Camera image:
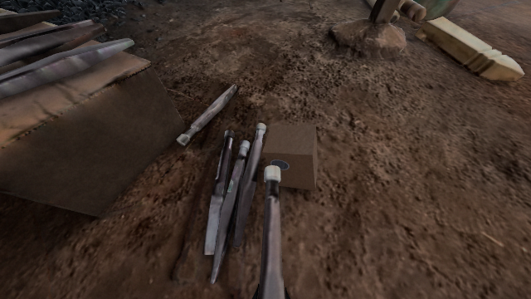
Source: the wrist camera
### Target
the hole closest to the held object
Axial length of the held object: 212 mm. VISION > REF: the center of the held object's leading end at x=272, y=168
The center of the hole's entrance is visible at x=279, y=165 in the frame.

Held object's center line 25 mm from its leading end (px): x=272, y=186
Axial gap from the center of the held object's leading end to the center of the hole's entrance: 1.24 cm
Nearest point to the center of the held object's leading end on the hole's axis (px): x=277, y=173
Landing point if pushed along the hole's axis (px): x=274, y=160
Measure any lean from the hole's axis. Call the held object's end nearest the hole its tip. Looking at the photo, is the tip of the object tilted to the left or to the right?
To the left.
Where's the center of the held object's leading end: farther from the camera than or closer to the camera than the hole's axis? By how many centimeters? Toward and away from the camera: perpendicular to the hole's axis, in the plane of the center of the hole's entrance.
Hard to tell from this view: probably between 1.50 cm closer and 0.40 cm closer. I'd look again from closer, or from another side.
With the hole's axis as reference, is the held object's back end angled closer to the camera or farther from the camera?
Closer
